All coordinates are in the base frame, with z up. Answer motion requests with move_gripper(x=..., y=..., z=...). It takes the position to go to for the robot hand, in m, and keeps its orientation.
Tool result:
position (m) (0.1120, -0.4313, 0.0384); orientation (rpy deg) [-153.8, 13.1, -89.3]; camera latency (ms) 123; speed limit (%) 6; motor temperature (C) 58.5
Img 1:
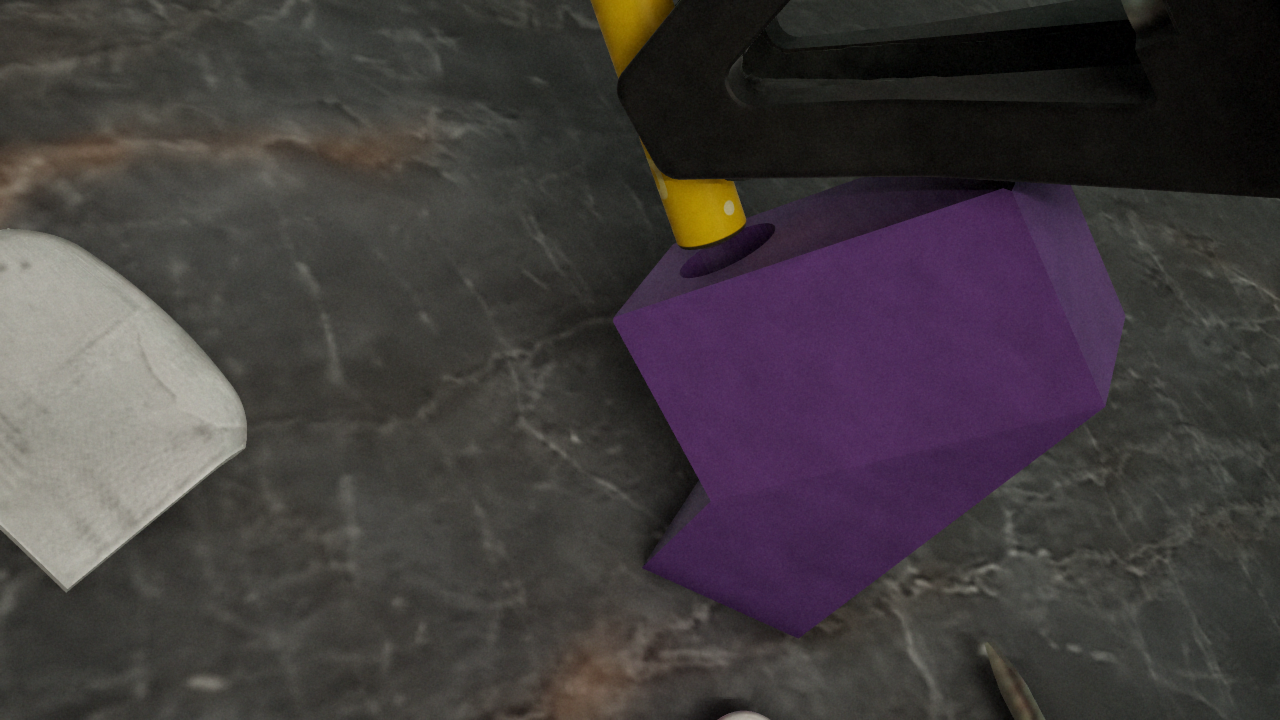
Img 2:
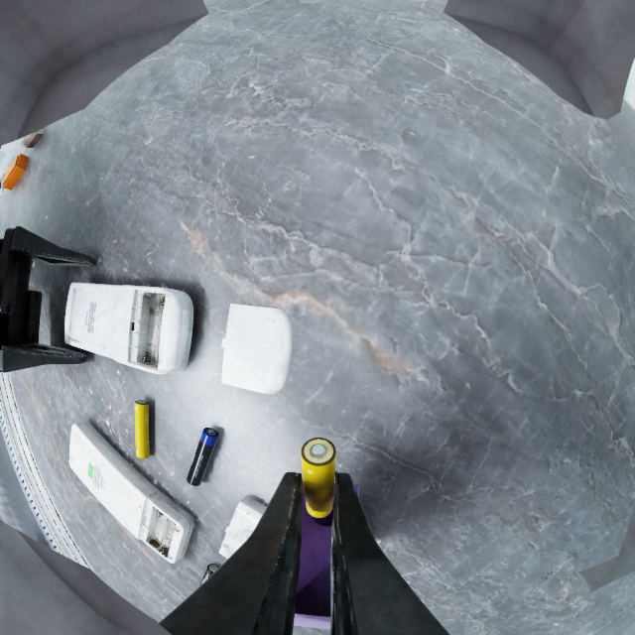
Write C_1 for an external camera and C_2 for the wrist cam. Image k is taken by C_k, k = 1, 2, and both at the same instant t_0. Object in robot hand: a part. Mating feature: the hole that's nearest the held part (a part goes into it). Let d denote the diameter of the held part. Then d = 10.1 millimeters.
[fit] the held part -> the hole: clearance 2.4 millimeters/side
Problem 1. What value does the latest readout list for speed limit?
6%
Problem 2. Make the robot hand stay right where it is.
move_gripper(x=0.1120, y=-0.4313, z=0.0384)
